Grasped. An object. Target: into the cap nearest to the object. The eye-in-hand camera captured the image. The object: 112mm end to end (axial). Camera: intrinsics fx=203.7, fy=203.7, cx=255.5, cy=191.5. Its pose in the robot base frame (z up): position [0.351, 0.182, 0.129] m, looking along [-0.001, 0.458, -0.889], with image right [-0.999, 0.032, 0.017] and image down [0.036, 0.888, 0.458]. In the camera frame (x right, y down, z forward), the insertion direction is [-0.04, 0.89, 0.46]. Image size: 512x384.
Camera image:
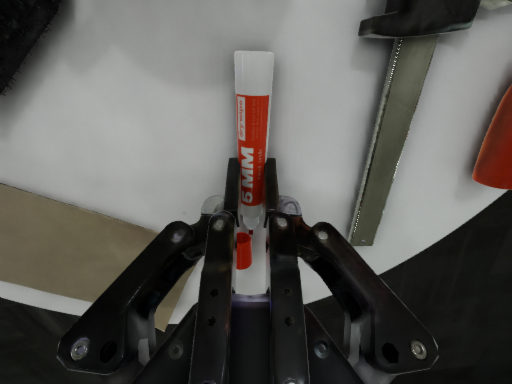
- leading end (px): (250, 233)
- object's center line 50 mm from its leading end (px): (252, 173)
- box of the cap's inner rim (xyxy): [233, 232, 249, 243]
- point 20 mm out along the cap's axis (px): (241, 215)
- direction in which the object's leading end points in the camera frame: [-0.03, 0.84, 0.54]
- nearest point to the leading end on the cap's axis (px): (241, 234)
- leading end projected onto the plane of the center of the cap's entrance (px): (250, 236)
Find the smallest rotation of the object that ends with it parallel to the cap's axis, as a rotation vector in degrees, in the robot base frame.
[5, 0, -1]
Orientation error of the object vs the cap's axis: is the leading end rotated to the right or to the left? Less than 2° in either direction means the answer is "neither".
neither
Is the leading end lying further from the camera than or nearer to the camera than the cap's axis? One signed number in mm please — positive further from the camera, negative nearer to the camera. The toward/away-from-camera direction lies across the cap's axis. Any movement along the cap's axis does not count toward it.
1.5
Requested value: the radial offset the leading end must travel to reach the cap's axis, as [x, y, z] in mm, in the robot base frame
[7.1, -0.5, 1.5]
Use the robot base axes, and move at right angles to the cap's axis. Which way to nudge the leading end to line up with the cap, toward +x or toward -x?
+x
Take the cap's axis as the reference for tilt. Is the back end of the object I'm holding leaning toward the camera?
Yes.
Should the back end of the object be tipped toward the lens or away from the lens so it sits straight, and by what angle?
Away from the lens, 5.3°
